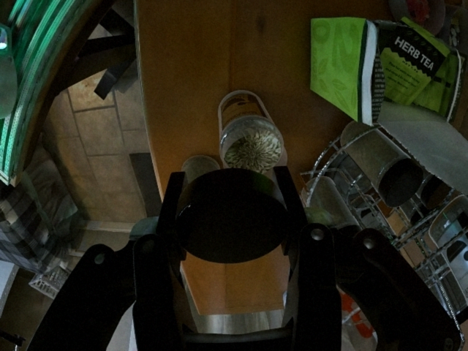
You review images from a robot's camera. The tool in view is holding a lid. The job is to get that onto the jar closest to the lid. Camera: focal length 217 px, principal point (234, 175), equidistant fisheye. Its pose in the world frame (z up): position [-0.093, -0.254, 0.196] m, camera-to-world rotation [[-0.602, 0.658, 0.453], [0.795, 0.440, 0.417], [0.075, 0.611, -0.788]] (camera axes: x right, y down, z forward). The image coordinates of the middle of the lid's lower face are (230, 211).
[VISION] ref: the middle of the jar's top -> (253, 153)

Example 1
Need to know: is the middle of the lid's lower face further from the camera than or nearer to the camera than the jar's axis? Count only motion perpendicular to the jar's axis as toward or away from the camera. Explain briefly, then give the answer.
Leading end at (230, 211), jar at (253, 153)
Gap along the axis ≈ 56.4 mm
Pushed straight on, it lands at (225, 144)
Its miss has a component of 14.1 px nearer to the camera
Scale that way ≈ 1.34 px/mm
Offset = 14.1 / 1.34 = 10.5 mm
Answer: Nearer
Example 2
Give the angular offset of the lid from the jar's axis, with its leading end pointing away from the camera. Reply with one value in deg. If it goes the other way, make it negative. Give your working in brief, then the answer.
Leading end at (230, 211)
10 mm back along its center line: (232, 230)
If it were straight, that would be at (232, 230)
The difference has a component of 0.3 px nearer to the camera
At about 1.59 px/mm, that's 0.3 / 1.59 = 0.2 mm
Its tail end leans asin(0.2 / 10) = 1° that way, so its leading end points further from the camera
Answer: 1
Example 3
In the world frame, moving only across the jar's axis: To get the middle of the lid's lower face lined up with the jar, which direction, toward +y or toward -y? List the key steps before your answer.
Move to the right ≈ 16.4 mm, along [-0.73, 0.68, 0.00]
Move further from the camera ≈ 10.5 mm, along [0.68, 0.73, 0.00]
y: 16.4 × 0.68 + 10.5 × 0.73 = 18.8 mm
Answer: +y
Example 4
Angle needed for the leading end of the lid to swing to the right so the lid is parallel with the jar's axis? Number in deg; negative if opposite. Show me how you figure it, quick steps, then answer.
Leading end at (230, 211)
10 mm back along its center line: (232, 230)
If it were straight, that would be at (232, 230)
The difference has a component of 0.1 px to the right
At about 2.58 px/mm, that's 0.1 / 2.58 = 0.0 mm
Its tail end leans asin(0.0 / 10) = 0° that way
Answer: 0
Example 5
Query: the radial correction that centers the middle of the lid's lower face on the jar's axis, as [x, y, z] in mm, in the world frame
[-4.9, 18.9, 0.0]
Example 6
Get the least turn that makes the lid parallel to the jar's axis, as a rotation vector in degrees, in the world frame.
[-1, 1, 0]
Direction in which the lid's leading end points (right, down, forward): [-0.07, -0.59, 0.80]
